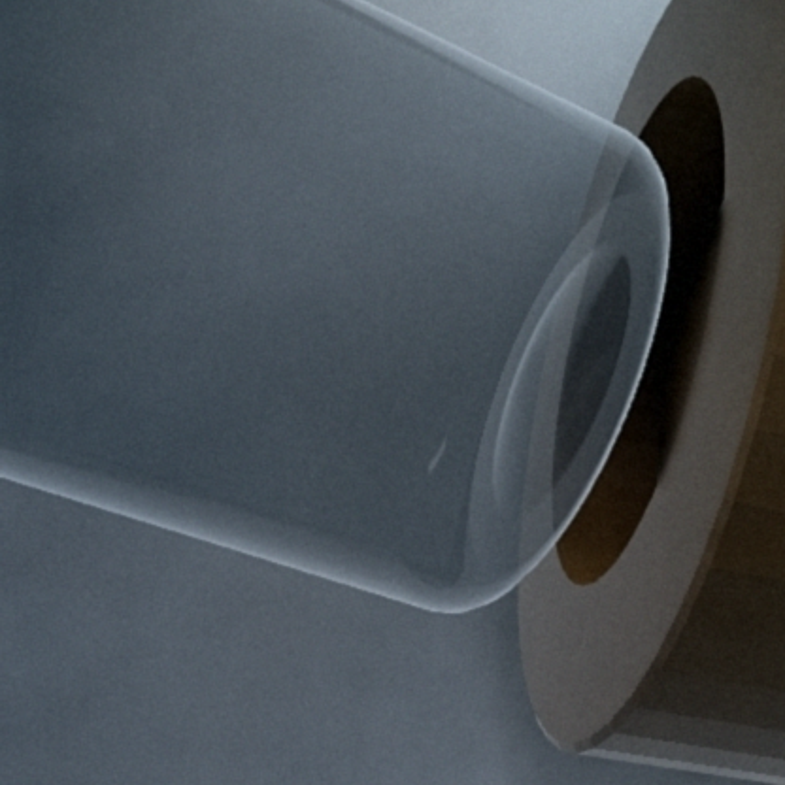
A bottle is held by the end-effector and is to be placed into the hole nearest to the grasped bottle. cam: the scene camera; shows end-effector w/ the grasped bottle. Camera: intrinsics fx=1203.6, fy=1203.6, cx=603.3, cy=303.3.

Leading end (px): (557, 377)
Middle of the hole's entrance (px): (625, 327)
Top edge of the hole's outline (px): (681, 79)
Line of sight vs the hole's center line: 76°
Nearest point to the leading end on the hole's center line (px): (576, 315)
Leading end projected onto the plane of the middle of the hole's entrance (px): (606, 388)
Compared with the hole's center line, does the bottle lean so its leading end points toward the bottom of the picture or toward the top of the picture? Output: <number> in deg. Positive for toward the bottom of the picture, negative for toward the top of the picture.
9
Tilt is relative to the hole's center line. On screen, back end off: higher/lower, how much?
Higher, 9°
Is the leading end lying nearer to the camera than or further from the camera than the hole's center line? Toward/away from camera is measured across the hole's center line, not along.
Further
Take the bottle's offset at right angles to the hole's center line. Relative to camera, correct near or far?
Near
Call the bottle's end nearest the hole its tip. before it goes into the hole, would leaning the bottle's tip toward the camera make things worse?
no
